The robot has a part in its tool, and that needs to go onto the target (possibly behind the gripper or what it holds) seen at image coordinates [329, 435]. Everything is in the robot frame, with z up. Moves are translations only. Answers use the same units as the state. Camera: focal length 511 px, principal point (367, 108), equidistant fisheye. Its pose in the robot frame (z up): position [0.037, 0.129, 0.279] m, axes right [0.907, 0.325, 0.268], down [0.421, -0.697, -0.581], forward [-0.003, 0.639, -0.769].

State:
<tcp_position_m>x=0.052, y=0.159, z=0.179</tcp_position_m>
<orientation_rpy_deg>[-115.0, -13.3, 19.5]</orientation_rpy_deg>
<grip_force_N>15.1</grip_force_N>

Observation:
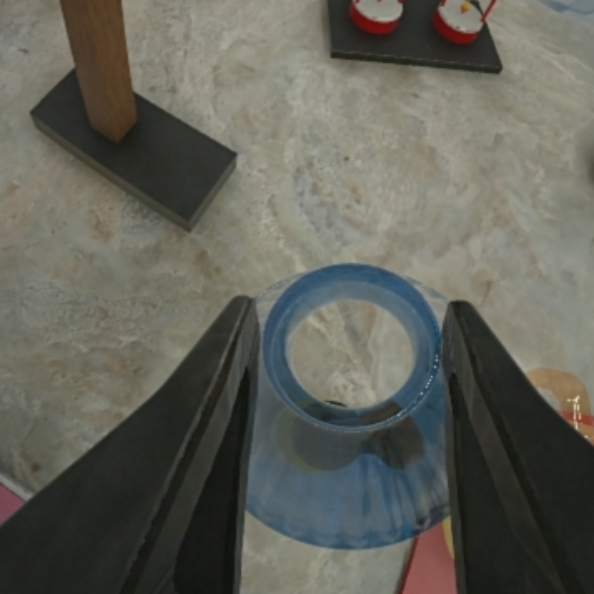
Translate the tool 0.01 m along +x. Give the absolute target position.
x=0.062, y=0.159, z=0.179

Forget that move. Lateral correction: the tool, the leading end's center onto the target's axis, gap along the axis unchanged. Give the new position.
x=0.057, y=0.150, z=0.179
